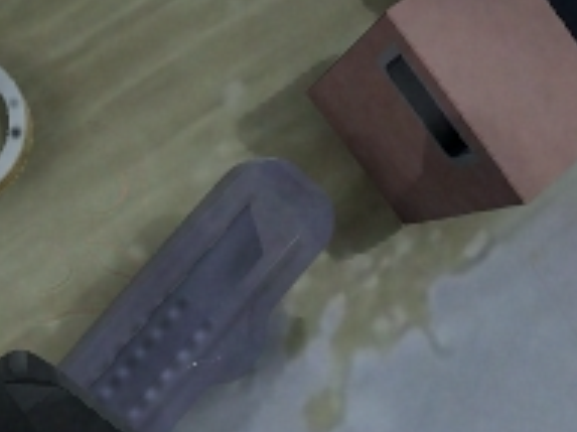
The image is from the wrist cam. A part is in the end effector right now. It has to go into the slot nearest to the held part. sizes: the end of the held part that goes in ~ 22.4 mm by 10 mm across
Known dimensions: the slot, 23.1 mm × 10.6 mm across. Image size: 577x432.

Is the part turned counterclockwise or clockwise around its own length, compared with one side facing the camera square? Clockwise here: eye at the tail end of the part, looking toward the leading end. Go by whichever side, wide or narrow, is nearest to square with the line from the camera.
clockwise
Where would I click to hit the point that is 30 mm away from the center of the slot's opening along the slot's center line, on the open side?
x=306, y=201
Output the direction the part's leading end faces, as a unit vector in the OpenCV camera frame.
[0.62, -0.74, 0.25]
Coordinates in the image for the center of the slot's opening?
x=426, y=108
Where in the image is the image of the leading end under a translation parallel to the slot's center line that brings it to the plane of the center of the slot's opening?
x=403, y=102
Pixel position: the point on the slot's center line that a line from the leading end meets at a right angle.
x=322, y=188
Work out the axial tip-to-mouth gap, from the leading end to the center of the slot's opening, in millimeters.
26.3 mm
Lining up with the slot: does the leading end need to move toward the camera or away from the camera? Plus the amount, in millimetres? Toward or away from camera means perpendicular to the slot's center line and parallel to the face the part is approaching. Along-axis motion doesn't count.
toward, 7.1 mm
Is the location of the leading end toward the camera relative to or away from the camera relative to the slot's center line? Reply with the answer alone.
away
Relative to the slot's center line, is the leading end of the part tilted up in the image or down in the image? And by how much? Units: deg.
up, 11 degrees
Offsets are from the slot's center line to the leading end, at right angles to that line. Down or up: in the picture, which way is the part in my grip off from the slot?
up
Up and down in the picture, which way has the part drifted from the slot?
Up
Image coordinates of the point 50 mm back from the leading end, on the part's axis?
x=131, y=379
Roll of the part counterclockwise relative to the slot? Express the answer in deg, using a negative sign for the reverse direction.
-15
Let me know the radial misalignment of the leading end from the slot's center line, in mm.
8.0 mm
